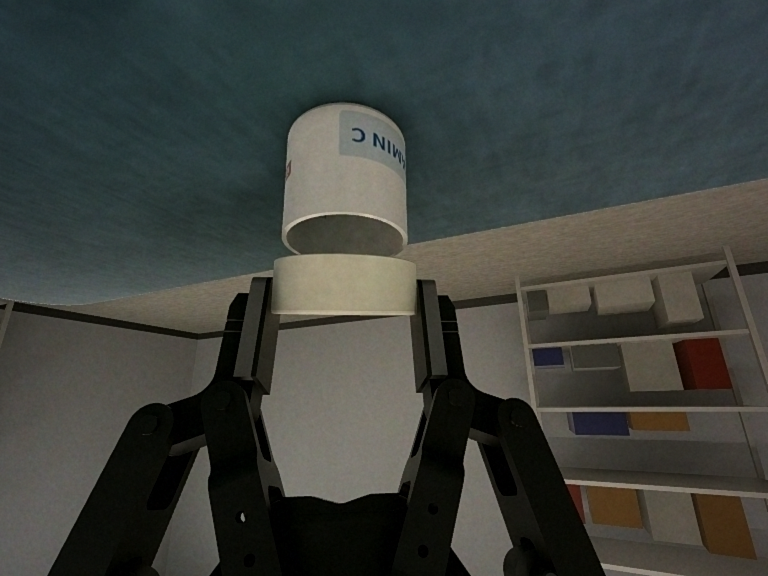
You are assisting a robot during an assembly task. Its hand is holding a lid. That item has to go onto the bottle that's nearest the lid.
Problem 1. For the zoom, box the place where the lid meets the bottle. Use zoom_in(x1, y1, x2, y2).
zoom_in(220, 200, 430, 410)
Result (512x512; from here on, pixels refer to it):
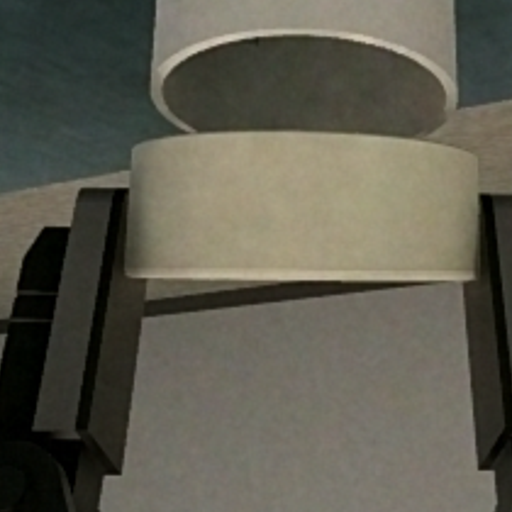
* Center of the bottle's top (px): (306, 103)
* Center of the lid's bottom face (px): (308, 156)
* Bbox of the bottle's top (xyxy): [150, 28, 456, 158]
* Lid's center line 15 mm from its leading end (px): (306, 252)
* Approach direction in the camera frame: [-0.02, -0.95, 0.30]
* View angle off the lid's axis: 83 degrees
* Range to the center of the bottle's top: 14.2 cm
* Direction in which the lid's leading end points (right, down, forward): [0.01, -1.00, 0.06]
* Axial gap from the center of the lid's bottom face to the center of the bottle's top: 9 mm
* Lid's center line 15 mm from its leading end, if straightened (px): (306, 248)
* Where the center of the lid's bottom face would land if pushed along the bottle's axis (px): (309, 103)
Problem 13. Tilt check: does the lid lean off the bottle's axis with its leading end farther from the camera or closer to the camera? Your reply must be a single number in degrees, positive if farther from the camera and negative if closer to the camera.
-14
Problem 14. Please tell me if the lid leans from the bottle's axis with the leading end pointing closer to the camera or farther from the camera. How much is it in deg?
Closer, 14 degrees
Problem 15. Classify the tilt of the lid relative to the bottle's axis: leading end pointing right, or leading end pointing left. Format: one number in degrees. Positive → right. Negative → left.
0
